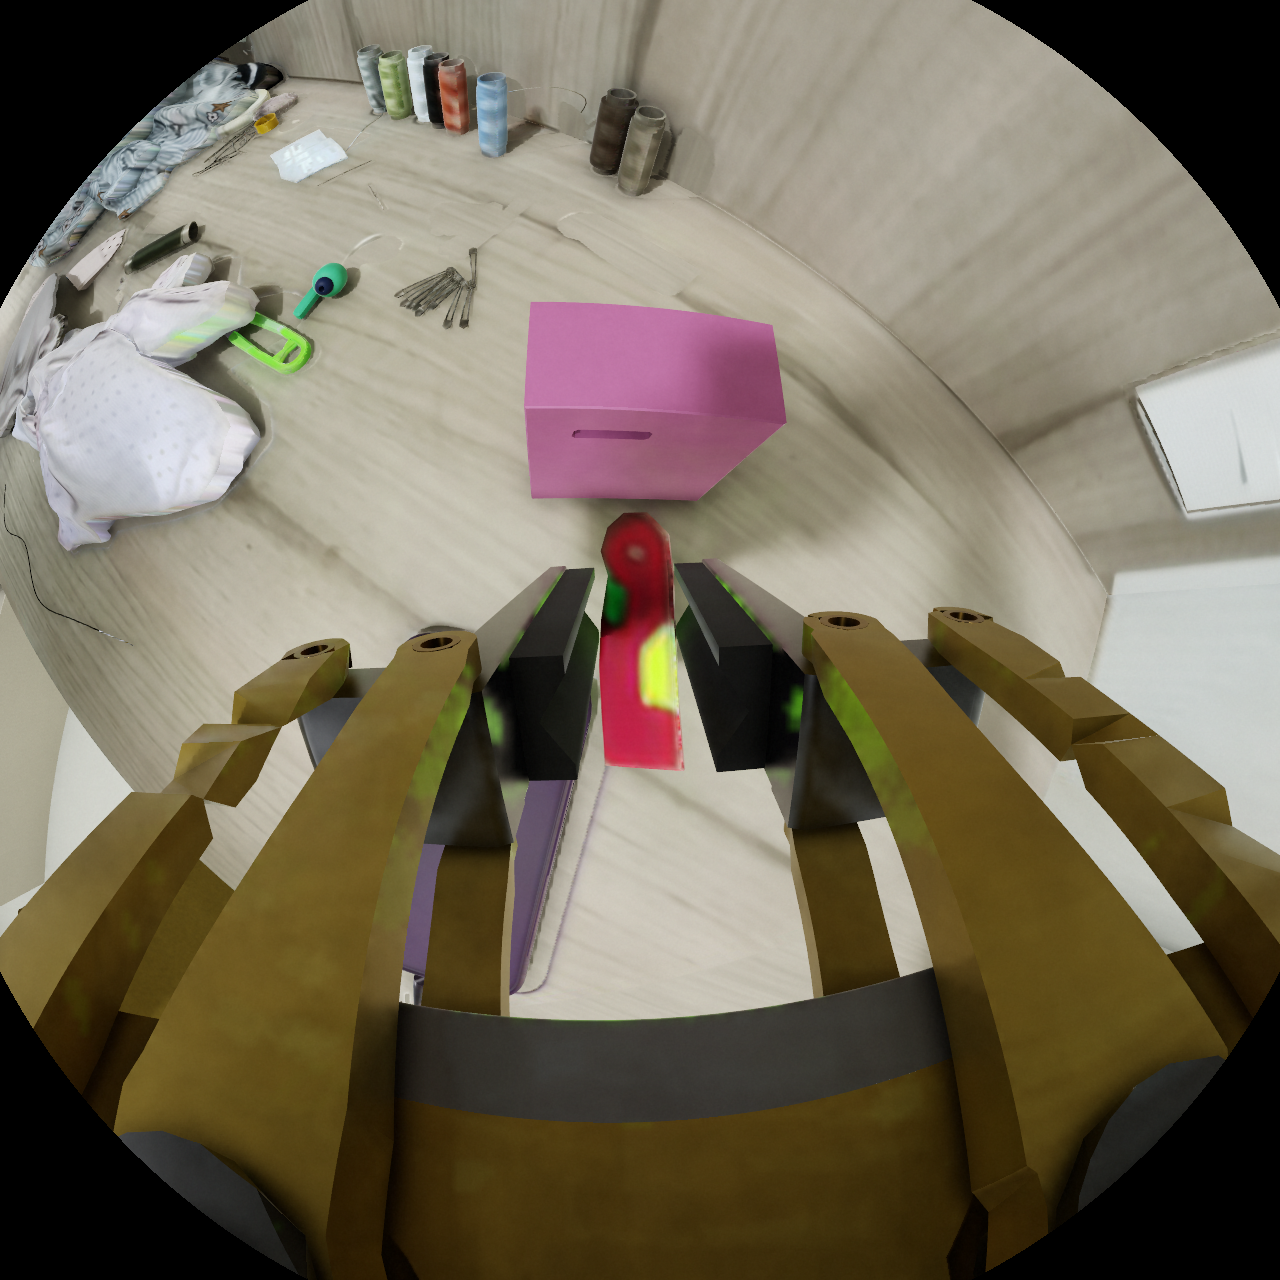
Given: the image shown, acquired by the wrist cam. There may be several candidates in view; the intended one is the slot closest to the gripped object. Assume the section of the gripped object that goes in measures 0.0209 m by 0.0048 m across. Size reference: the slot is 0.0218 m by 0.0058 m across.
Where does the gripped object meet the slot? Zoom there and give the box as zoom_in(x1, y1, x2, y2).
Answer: zoom_in(370, 370, 850, 850)
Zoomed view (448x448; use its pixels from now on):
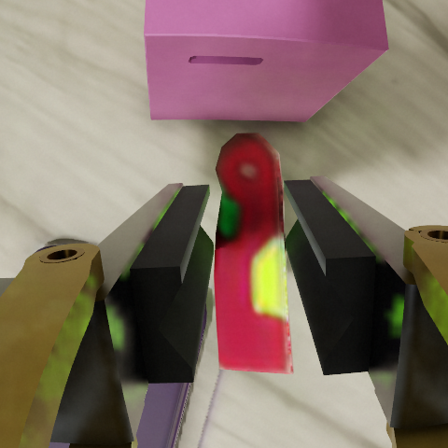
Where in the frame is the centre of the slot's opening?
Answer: (225, 60)
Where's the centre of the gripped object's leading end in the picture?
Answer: (246, 133)
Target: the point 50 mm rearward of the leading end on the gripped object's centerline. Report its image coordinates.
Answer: (254, 301)
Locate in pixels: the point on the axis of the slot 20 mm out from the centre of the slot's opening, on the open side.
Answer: (227, 125)
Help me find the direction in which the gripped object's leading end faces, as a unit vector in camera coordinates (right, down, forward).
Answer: [-0.04, -1.00, -0.02]
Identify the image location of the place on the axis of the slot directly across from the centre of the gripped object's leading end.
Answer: (227, 126)
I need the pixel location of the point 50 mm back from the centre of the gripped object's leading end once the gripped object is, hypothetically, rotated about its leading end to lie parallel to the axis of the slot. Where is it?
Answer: (251, 301)
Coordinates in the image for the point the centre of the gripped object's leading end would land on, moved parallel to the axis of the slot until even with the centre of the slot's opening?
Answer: (245, 69)
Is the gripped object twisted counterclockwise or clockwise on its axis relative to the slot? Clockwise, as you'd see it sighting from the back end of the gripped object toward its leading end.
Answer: Counterclockwise
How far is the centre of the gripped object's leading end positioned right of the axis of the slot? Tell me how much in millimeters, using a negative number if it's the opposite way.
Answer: +6
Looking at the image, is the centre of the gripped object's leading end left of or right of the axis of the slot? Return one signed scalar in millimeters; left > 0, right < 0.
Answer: -6
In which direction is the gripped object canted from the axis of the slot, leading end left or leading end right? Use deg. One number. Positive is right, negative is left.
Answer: -1
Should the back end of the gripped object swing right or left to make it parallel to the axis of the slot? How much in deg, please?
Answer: Left, 1 deg
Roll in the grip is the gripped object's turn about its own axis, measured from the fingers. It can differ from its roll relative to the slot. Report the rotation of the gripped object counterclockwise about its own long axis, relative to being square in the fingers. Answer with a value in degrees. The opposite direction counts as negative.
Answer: +20
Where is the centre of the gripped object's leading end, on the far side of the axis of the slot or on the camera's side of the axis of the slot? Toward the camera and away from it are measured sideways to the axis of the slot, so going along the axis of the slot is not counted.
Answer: Far side
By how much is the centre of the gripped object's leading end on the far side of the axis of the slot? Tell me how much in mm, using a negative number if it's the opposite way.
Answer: +8
